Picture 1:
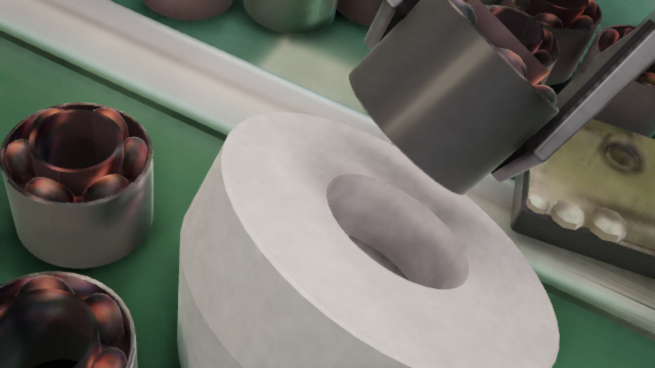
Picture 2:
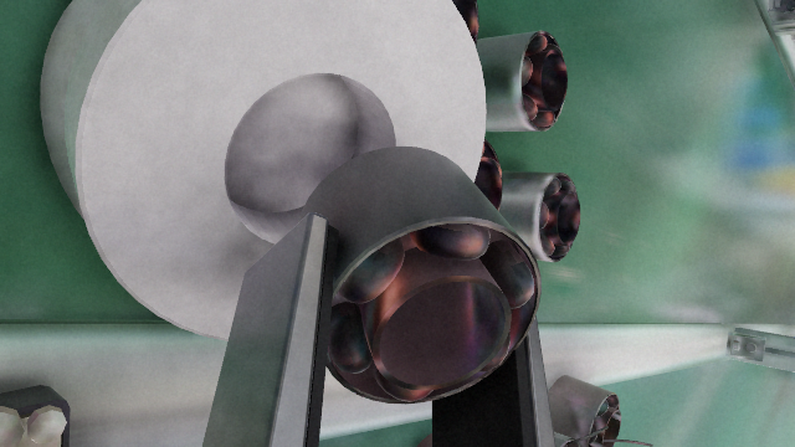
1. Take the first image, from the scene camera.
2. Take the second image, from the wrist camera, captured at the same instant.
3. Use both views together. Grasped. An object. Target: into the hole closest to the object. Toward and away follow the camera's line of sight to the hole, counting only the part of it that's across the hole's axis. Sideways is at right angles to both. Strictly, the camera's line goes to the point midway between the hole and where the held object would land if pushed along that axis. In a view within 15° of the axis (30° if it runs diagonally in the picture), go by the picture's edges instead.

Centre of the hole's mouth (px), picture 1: (399,227)
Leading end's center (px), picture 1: (408,133)
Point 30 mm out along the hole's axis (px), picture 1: (460,143)
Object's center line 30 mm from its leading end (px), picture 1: (491,53)
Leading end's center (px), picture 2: (390,233)
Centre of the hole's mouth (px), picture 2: (316,165)
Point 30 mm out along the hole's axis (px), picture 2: (373,215)
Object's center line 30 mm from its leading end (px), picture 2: (431,312)
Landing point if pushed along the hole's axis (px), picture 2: (349,196)
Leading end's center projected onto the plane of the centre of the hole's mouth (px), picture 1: (366,194)
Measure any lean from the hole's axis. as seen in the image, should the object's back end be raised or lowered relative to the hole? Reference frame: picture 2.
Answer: it should be raised.
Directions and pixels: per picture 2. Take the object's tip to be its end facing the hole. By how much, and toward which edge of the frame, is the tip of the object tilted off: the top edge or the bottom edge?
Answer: 12° toward the top edge
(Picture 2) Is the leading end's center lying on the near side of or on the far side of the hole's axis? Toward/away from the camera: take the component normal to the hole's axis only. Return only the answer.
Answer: Far side
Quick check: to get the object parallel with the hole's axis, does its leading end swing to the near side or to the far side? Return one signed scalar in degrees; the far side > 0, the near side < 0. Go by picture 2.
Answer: -8
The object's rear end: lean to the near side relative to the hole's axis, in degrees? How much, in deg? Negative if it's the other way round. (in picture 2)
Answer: 8
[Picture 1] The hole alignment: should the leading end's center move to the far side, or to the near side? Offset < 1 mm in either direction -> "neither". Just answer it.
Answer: Near side
